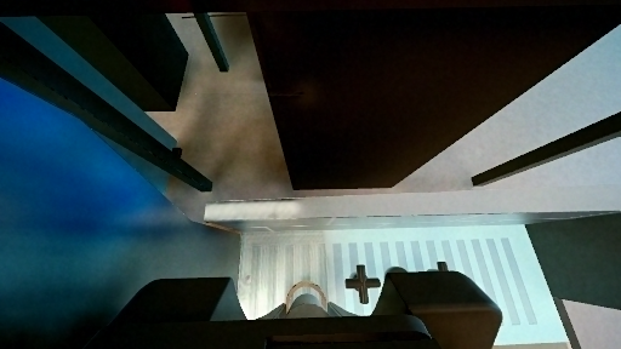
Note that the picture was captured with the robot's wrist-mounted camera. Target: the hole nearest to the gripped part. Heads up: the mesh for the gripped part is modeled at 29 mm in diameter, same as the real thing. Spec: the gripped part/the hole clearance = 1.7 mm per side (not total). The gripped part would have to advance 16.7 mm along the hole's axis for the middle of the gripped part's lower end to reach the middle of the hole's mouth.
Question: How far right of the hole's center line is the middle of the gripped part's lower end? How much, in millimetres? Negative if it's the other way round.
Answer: 0.1

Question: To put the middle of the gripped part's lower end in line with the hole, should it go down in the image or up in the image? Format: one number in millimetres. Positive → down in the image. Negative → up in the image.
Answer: -1.5

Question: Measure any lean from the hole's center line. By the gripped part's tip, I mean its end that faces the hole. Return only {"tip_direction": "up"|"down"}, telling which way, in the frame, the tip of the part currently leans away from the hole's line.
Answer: {"tip_direction": "down"}

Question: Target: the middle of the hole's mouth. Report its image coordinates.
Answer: [306, 305]

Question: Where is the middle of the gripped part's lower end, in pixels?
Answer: [306, 312]

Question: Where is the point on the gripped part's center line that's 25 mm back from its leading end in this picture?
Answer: [306, 316]

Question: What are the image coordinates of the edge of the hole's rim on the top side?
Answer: [306, 286]

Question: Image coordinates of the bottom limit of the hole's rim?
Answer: [305, 325]

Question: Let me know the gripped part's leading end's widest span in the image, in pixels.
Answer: 39 px

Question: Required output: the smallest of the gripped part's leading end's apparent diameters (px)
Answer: 32 px

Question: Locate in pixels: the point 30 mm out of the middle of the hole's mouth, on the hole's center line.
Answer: [306, 314]

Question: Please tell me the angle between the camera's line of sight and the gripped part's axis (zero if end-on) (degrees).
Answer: 7°

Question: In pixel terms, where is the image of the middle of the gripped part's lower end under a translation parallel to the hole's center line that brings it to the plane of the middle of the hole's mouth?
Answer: [306, 307]
